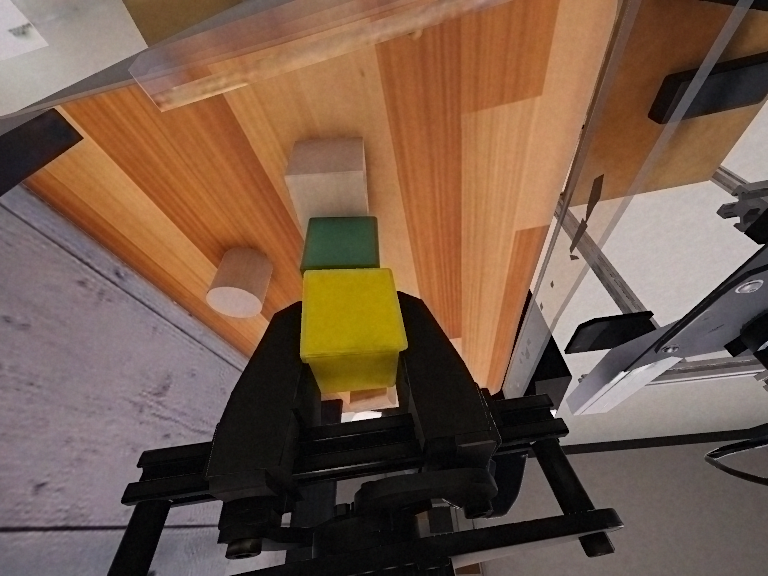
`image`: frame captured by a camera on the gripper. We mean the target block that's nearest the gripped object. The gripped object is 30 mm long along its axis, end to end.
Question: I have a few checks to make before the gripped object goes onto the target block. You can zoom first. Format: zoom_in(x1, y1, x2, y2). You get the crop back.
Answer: zoom_in(260, 230, 450, 420)
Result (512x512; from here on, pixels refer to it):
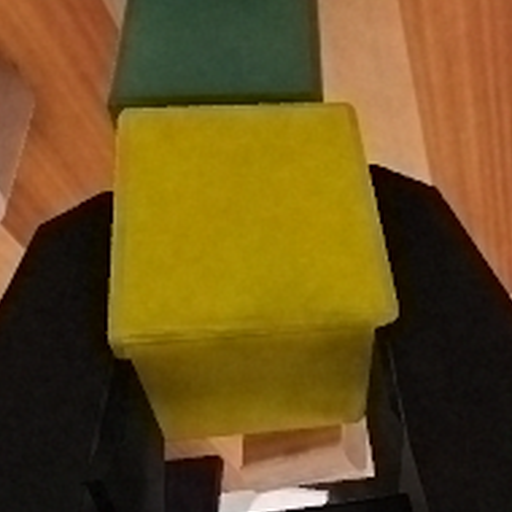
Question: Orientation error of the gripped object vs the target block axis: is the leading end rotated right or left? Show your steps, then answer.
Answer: Leading end at (238, 172)
30 mm back along its center line: (255, 385)
If it were straight, that would be at (230, 387)
The difference has a component of 25.3 px right
At about 9.17 px/mm, that's 25.3 / 9.17 = 2.8 mm
Its tail end leans asin(2.8 / 30) = 5° that way, so its leading end points left
Answer: left
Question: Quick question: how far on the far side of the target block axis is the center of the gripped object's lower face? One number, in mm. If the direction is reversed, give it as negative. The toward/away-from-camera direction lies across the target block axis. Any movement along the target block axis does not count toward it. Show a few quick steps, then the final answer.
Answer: Leading end at (238, 172), target block at (225, 173)
Gap along the axis ≈ 3.2 mm
Pushed straight on, it lands at (239, 154)
Its miss has a component of 19.6 px towards the camera
Scale that way ≈ 4.55 px/mm
Offset = 19.6 / 4.55 = 4.3 mm
Answer: -4.3
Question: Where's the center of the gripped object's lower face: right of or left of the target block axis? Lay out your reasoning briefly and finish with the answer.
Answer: Leading end at (238, 172), target block at (225, 173)
Gap along the axis ≈ 3.2 mm
Pushed straight on, it lands at (239, 154)
Its miss has a component of 13.5 px right
Scale that way ≈ 7.26 px/mm
Offset = 13.5 / 7.26 = 1.9 mm
Answer: right
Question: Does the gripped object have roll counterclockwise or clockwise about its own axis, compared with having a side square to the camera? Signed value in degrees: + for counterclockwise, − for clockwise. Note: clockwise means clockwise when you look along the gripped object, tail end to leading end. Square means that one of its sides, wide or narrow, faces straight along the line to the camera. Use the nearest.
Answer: -3
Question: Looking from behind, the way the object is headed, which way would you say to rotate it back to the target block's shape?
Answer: Counterclockwise.
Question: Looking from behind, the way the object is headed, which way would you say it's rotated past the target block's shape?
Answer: Clockwise.
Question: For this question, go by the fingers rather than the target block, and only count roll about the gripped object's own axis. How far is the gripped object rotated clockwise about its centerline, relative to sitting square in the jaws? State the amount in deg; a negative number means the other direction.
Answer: 5
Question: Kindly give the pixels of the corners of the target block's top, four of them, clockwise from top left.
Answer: (101, 106), (324, 100), (324, 227), (142, 233)
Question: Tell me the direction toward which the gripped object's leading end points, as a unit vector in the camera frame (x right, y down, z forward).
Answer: [-0.14, -0.76, 0.63]
